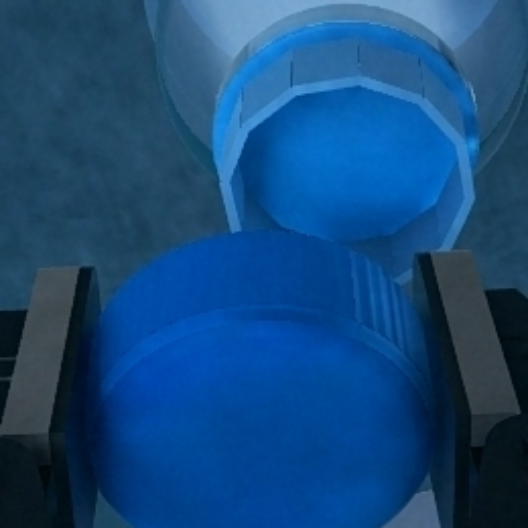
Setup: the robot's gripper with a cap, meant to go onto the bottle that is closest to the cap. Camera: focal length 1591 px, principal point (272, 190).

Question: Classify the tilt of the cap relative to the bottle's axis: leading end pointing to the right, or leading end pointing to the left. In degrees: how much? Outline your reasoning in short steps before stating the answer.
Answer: Leading end at (258, 363)
10 mm back along its center line: (261, 421)
If it were straight, that would be at (256, 416)
The difference has a component of 4.9 px to the right
At about 8.79 px/mm, that's 4.9 / 8.79 = 0.6 mm
Its rear end leans asin(0.6 / 10) = 3° that way, so its leading end points to the left
Answer: left, 3 degrees
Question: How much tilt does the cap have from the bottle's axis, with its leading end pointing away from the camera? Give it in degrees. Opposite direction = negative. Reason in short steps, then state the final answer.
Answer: If it were straight, the cap would be seen about 37° from end-on
It's seen about 42° from end-on
Its rear end leans 42 - 37 = 5° further from the camera, so its leading end points nearer to the camera
Answer: -5
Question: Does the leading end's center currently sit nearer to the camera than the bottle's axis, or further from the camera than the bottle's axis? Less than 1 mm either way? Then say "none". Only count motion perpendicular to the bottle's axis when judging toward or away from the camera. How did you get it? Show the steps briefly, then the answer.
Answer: Leading end at (258, 363), bottle at (347, 190)
Gap along the axis ≈ 32.5 mm
Pushed straight on, it lands at (264, 219)
Its miss has a component of 29.4 px further from the camera
Scale that way ≈ 6.31 px/mm
Offset = 29.4 / 6.31 = 4.7 mm
Answer: further
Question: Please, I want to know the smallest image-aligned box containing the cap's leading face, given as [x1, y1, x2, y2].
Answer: [89, 227, 427, 482]
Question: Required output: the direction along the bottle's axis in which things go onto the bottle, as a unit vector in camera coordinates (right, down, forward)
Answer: [0.02, -0.51, 0.86]
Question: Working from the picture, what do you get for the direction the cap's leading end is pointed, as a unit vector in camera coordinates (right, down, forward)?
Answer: [-0.04, -0.58, 0.81]
